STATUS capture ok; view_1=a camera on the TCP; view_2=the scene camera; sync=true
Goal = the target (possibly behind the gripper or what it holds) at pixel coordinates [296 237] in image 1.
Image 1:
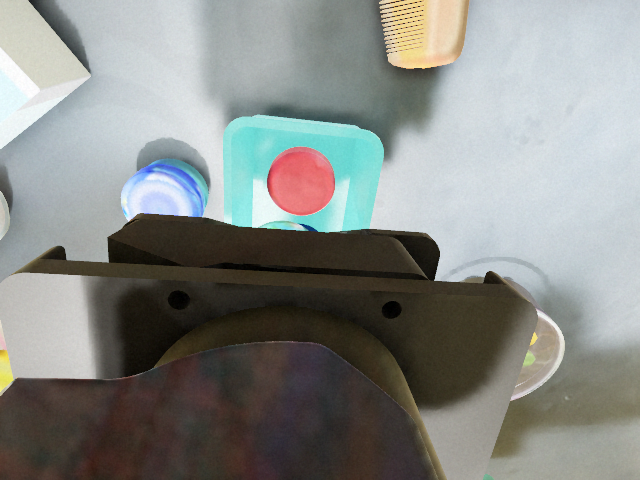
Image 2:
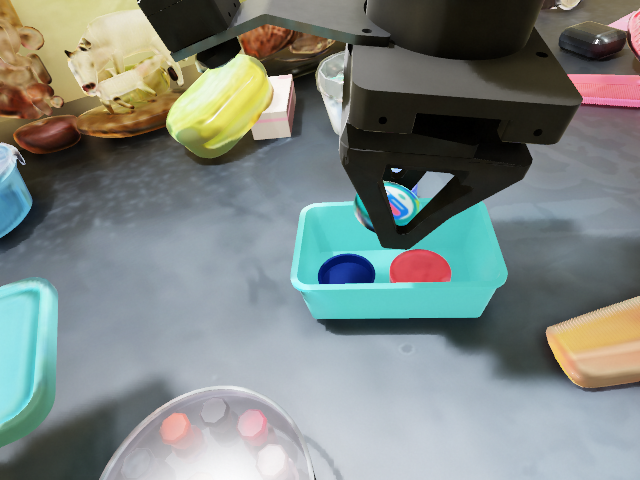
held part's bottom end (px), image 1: (281, 260)
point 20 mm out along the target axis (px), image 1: (293, 261)
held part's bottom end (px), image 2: (386, 211)
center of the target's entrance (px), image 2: (392, 239)
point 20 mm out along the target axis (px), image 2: (392, 212)
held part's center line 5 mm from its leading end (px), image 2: (389, 204)
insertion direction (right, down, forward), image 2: [0.12, 0.71, 0.70]
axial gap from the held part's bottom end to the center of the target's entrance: 15.9 mm
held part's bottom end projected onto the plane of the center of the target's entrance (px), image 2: (386, 232)
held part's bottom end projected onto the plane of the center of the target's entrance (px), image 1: (284, 241)
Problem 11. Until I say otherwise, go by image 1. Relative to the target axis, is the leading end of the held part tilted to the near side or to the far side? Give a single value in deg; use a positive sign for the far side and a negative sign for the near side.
+16
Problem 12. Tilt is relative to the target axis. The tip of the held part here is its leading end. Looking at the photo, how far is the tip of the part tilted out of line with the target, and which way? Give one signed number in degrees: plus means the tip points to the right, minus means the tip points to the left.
-3°
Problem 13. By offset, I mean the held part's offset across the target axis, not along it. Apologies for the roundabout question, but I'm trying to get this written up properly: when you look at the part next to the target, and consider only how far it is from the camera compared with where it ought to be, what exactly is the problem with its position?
It's too far from the camera
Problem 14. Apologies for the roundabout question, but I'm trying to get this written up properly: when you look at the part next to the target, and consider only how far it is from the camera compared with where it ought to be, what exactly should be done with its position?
Move it closer to the camera
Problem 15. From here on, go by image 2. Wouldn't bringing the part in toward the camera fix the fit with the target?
Yes
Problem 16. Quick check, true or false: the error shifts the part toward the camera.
False
